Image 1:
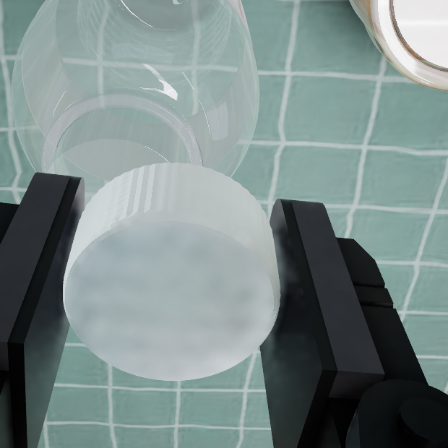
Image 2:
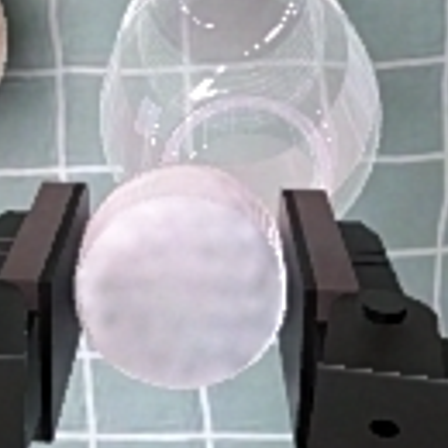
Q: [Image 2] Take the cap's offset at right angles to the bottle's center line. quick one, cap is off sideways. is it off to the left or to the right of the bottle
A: to the left
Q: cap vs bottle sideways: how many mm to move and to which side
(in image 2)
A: 10.8 mm, right
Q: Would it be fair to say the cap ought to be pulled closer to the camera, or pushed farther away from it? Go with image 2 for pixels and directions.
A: pulled
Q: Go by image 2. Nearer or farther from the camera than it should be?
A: farther
